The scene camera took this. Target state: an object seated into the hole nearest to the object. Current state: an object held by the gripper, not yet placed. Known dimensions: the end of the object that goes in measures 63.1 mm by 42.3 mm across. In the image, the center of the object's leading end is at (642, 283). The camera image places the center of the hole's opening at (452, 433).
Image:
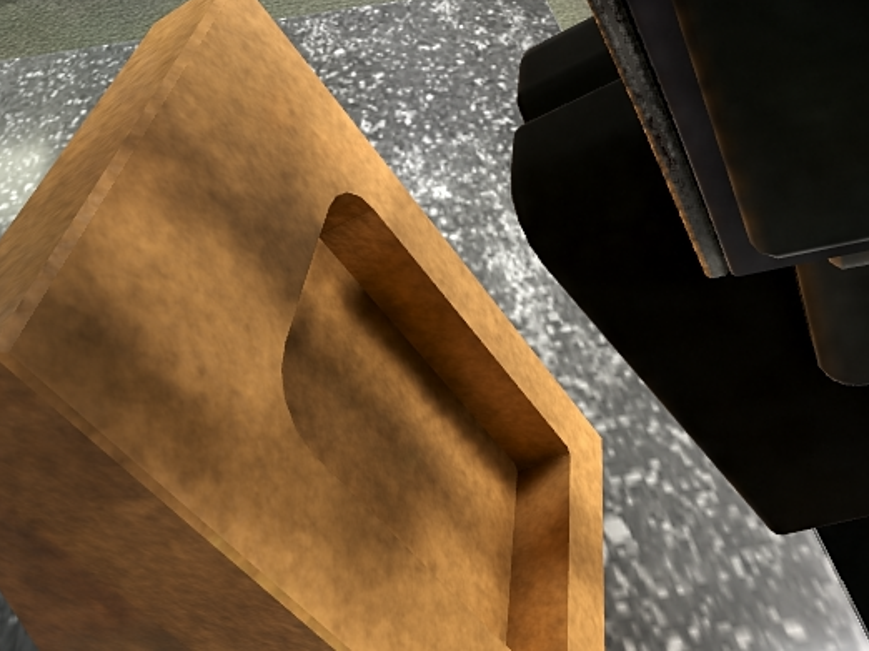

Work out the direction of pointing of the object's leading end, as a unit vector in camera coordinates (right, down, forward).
[-0.77, 0.41, 0.48]
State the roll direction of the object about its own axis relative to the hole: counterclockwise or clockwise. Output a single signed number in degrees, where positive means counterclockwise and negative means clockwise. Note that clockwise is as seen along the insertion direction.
0.9
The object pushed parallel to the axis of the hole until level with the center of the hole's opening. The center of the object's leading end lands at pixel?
(461, 352)
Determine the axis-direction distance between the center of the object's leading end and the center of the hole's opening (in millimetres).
28.7
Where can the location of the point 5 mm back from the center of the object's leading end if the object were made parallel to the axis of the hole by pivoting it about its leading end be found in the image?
(677, 269)
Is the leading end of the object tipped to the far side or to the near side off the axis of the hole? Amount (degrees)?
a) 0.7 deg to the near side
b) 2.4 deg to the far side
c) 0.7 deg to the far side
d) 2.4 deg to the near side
b
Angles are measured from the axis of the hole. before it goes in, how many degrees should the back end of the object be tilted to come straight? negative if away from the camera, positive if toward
-2.4°
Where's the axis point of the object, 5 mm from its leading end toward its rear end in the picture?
(676, 268)
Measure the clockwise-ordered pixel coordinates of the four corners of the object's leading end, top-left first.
(516, 33), (735, 321), (772, 541), (498, 223)
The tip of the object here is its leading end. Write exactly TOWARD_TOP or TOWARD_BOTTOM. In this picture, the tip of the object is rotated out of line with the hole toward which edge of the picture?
TOWARD_BOTTOM
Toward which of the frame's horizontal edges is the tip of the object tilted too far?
Toward the bottom edge
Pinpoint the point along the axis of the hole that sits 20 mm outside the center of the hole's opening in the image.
(585, 387)
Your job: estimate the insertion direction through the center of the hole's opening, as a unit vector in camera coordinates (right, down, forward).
[-0.81, 0.37, 0.45]
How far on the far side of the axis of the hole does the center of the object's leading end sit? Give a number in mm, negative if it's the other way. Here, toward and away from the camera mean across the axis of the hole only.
11.3
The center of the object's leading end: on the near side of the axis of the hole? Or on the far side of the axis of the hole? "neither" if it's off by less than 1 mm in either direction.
far side
